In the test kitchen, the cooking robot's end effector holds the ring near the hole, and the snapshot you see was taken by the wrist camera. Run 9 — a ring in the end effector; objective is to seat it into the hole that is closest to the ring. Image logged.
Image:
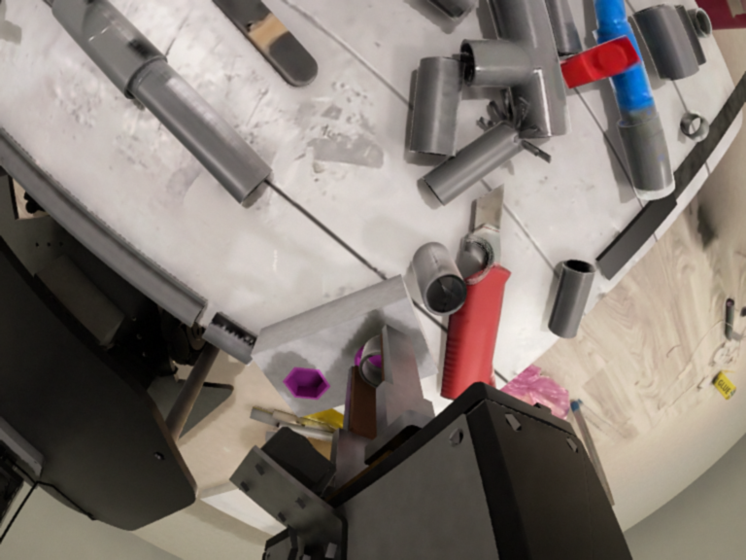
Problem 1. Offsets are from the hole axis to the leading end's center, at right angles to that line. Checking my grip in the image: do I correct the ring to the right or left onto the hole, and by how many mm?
Left, 4 mm
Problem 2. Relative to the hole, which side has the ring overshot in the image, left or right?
Right
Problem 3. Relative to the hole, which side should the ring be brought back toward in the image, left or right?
Left
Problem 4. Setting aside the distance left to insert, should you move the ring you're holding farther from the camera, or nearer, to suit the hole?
Farther
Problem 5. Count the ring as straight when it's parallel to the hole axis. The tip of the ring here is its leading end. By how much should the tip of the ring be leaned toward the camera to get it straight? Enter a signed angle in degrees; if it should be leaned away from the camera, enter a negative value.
4.7°
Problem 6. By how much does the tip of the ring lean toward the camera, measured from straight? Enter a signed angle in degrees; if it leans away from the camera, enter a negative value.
-4.7°
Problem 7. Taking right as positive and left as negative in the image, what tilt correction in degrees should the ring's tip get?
-11.8°
